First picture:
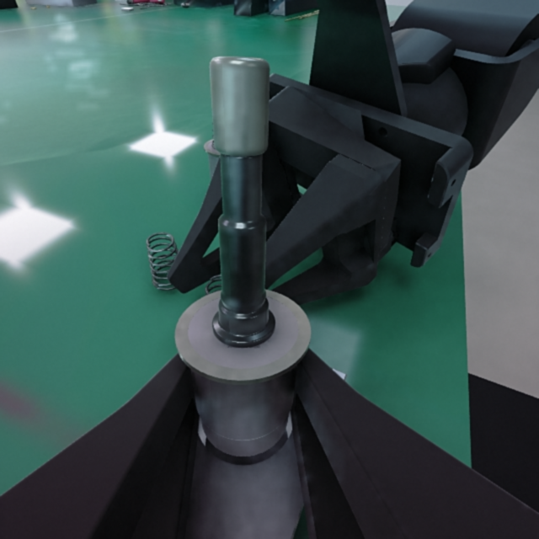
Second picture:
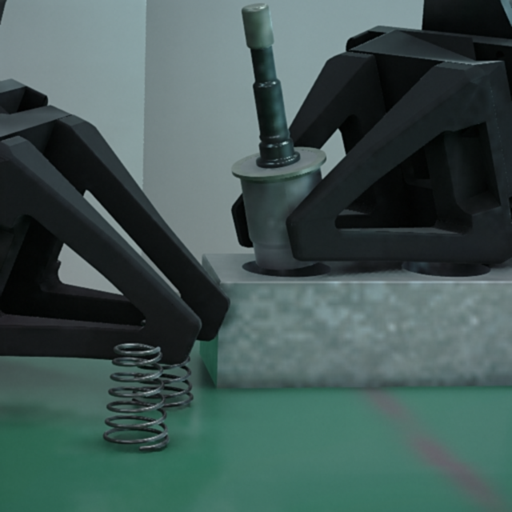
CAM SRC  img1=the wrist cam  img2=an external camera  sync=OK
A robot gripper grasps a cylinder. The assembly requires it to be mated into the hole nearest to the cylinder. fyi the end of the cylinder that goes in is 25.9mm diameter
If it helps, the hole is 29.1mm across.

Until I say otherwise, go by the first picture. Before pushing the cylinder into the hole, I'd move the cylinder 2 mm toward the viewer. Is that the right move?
No. That move goes the wrong way. Tilt the cylinder's rear end 13° toward the viewer, pivoting on its bottom. Move the cylinder 2 mm away from the viewer. Then slide it straight in.
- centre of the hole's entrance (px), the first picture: [245, 408]
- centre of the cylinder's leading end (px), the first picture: [245, 412]
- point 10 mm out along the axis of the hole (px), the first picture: [245, 394]
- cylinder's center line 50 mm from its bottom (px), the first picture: [242, 259]
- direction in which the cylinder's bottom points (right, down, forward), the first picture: [-0.03, 0.85, 0.52]
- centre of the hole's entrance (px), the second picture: [286, 267]
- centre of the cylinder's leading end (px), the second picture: [293, 257]
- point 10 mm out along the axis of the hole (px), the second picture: [287, 237]
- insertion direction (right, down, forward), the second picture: [-0.03, 0.98, 0.19]
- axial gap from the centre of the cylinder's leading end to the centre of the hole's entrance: 3 mm
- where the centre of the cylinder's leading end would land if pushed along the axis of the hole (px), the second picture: [292, 267]
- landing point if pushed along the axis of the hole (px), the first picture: [245, 417]
